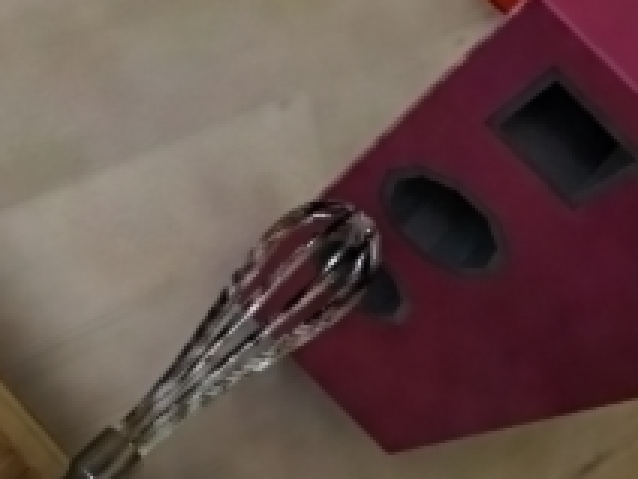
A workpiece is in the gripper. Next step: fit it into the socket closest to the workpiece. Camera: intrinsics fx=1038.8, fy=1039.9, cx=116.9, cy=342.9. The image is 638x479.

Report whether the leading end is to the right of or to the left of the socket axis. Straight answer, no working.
Left

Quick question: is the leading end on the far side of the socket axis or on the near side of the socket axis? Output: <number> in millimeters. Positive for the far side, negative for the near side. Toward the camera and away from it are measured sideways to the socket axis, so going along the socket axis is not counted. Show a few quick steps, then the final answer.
Leading end at [362, 218], socket at [441, 223]
Gap along the axis ≈ 13.7 mm
Pushed straight in, it lands at [413, 165]
Its miss has a component of 24.7 px to the near side
Scale that way ≈ 3.22 px/mm
Offset = 24.7 / 3.22 = 7.7 mm
Answer: -7.7

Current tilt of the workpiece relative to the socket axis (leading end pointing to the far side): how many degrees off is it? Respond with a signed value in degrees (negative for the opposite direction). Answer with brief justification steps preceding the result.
If it were straight, the workpiece would be seen about 61° from end-on
It's seen about 62° from end-on
Its back end leans 62 - 61 = 1° to the far side, so its leading end points to the near side
Answer: -1
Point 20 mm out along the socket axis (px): [369, 299]
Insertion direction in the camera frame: [0.69, -0.68, 0.26]
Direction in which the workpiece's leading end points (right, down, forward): [0.71, -0.66, 0.24]
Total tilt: 2°
